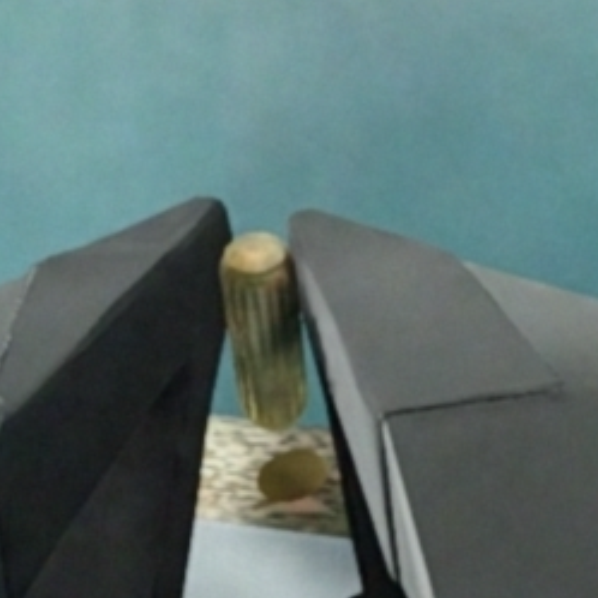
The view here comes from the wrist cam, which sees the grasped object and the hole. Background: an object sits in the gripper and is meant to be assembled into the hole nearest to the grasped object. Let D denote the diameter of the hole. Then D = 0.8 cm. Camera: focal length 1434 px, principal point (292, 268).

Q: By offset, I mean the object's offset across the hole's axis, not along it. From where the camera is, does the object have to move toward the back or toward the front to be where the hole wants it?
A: front
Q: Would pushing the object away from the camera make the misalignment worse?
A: Yes
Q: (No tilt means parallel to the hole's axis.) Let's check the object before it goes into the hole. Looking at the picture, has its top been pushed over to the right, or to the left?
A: Right
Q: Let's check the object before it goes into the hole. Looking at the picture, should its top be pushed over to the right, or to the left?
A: Left
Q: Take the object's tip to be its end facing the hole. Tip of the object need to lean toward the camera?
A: Yes
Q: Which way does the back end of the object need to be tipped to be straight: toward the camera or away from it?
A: The back end needs to be tipped away from the camera.
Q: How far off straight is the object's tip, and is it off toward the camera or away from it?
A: 9°, away from the camera
